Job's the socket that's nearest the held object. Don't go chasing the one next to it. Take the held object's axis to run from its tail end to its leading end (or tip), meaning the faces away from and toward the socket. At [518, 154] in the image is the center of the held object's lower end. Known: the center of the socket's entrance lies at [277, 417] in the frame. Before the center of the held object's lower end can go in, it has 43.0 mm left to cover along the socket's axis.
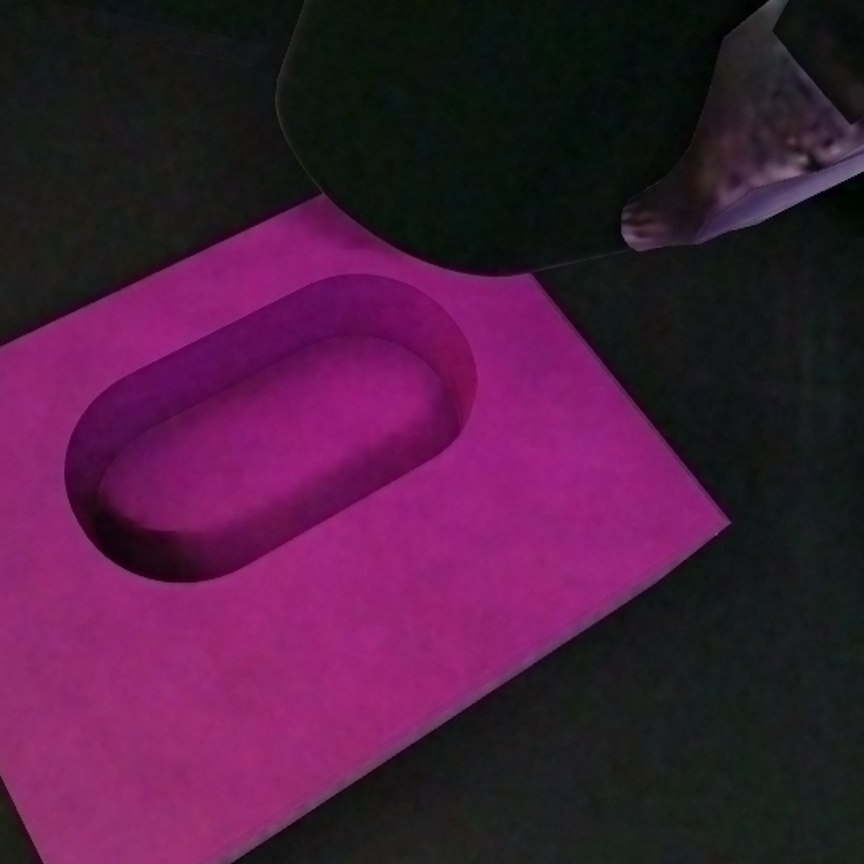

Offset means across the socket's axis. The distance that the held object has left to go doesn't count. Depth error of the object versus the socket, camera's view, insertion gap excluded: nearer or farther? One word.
farther
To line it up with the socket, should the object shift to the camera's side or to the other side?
the camera's side
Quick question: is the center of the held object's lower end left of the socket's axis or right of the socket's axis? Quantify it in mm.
29.4 mm right
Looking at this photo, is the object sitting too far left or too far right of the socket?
It's sitting too far right.
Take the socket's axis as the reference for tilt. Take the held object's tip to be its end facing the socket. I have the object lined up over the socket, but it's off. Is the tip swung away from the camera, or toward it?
Toward the camera.
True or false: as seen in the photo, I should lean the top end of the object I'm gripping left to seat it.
True
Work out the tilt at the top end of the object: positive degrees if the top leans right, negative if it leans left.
+18.6°
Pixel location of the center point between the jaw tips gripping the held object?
[531, 95]
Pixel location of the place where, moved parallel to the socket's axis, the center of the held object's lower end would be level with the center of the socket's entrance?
[465, 338]
